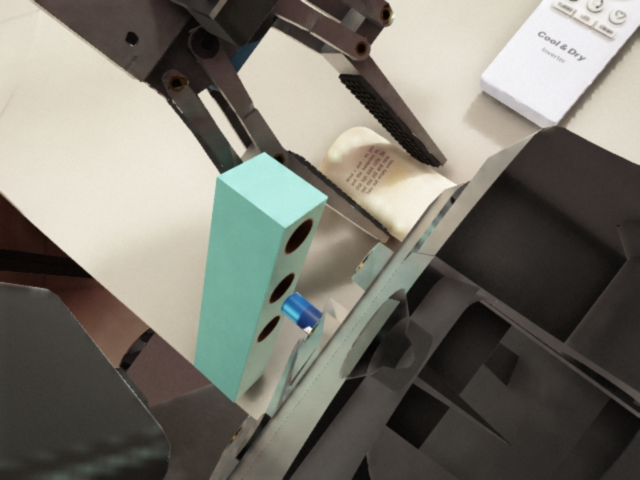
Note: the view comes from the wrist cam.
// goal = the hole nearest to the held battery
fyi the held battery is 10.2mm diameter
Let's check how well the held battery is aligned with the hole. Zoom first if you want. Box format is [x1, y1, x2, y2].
[200, 240, 320, 360]
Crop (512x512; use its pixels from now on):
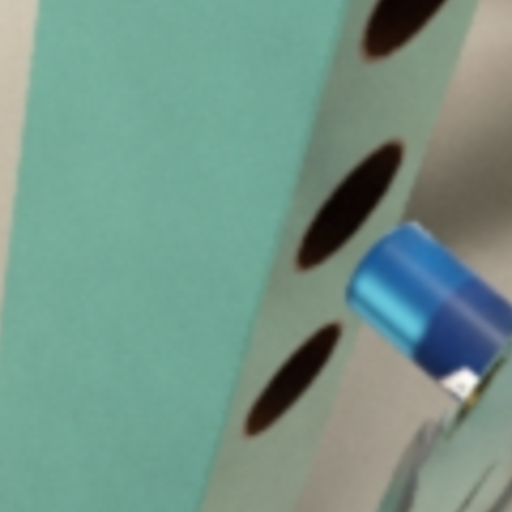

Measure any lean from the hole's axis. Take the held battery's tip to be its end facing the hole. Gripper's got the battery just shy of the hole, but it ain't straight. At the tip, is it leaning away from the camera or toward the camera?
Away

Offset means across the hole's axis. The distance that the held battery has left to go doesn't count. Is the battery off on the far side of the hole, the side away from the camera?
No

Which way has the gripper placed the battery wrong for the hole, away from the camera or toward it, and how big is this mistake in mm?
Toward the camera, 7.1 mm.

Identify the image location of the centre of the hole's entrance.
(350, 206)

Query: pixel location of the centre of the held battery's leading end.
(378, 261)

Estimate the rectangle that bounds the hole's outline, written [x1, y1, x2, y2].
[297, 143, 401, 268]

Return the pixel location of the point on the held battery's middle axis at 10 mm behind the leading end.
(454, 325)

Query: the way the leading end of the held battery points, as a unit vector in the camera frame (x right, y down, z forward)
[-0.75, -0.56, 0.35]

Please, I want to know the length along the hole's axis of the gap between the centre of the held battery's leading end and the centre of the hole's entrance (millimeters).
7.7 mm

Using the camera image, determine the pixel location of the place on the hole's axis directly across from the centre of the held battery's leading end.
(407, 251)

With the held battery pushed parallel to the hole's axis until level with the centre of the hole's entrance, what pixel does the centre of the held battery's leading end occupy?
(319, 213)

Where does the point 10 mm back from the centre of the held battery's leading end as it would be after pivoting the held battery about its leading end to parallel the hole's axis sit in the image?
(457, 325)
